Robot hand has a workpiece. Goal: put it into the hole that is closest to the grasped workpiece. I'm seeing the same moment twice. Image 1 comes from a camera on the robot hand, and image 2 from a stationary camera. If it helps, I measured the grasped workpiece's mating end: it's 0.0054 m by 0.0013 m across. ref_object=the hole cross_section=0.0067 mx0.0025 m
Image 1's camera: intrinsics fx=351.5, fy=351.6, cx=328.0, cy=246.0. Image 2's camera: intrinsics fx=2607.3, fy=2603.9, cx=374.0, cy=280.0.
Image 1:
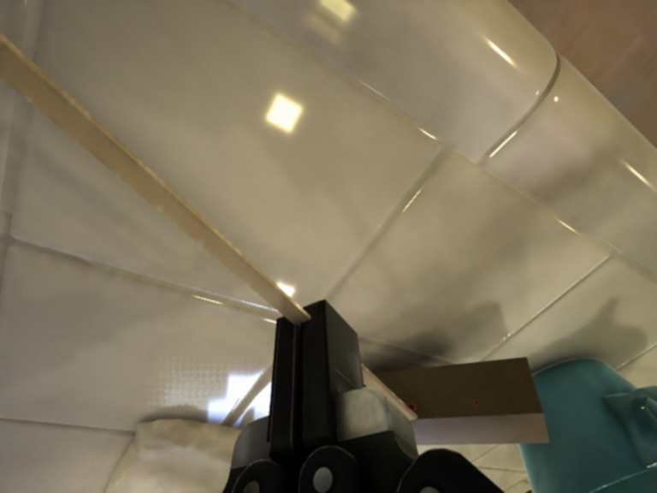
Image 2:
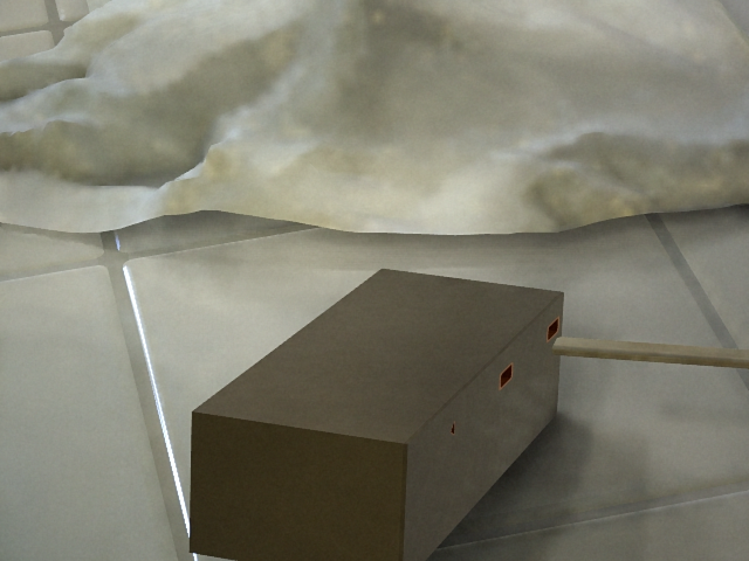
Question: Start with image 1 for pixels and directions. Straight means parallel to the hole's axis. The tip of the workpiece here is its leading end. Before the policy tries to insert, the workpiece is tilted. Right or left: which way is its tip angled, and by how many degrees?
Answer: Right, 3 degrees
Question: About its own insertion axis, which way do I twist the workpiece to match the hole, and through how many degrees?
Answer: Clockwise, through 8 degrees.
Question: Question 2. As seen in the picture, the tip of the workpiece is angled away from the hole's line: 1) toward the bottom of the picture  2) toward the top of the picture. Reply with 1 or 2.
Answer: 2
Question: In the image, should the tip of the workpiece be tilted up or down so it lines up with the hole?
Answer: down
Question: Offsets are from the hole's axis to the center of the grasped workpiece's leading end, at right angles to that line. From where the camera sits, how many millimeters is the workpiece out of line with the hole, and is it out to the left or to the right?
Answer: 4 mm, to the right
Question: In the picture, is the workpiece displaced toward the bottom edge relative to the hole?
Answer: Yes
